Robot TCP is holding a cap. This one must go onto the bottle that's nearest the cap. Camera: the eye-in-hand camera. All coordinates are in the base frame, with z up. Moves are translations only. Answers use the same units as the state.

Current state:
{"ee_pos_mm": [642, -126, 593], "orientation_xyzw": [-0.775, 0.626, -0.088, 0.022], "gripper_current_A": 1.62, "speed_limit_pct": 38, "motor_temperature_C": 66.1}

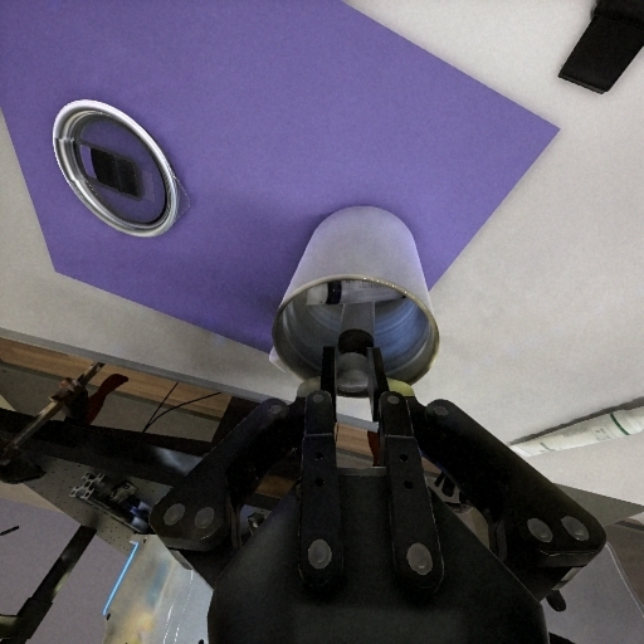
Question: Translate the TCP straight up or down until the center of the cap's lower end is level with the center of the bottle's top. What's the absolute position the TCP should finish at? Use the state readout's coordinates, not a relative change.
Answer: [642, -126, 588]
